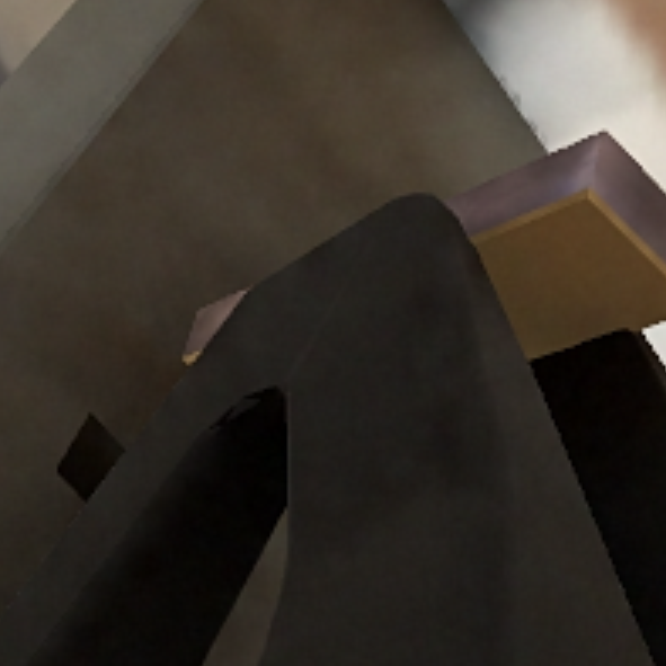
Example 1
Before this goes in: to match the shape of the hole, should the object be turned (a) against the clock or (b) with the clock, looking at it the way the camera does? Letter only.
b
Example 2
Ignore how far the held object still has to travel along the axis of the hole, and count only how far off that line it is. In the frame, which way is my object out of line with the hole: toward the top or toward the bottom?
top
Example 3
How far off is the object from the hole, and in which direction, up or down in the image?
6.0 mm up
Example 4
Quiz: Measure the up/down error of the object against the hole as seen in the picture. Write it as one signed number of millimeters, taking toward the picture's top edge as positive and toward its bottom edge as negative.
+6.0 mm
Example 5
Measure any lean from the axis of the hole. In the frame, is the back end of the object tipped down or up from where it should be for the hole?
up
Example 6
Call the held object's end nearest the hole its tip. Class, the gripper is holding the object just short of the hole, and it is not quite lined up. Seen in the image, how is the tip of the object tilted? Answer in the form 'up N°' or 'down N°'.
down 6°
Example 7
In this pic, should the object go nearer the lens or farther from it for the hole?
Nearer
